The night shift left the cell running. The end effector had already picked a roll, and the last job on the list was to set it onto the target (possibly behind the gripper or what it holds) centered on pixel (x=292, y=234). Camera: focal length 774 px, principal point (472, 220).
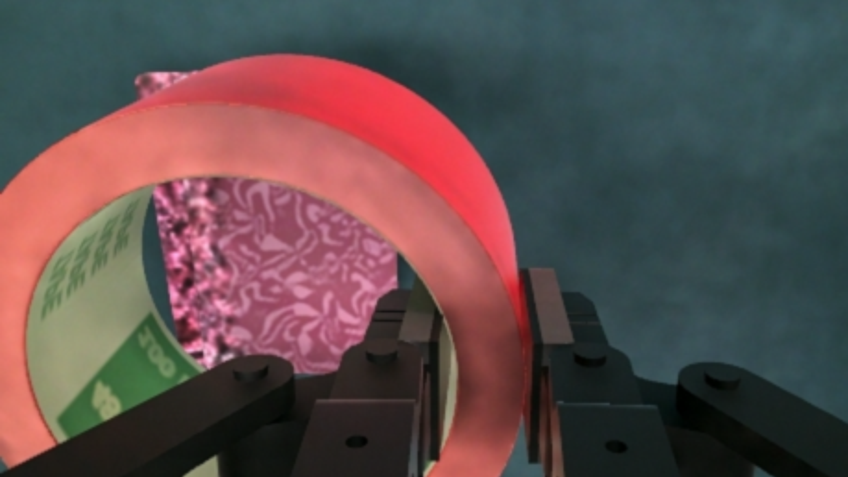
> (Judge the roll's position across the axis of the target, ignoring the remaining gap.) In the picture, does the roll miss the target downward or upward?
It misses upward in the picture.
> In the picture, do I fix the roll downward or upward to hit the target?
Fix it downward in the picture.
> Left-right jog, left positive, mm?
10.3 mm
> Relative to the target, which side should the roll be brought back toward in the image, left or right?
Left
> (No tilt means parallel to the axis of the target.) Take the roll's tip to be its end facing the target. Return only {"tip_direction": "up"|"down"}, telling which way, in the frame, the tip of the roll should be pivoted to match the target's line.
{"tip_direction": "down"}
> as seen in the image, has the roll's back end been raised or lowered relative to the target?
it's been lowered.
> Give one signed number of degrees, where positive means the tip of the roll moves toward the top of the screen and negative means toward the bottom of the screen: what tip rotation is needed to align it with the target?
-2
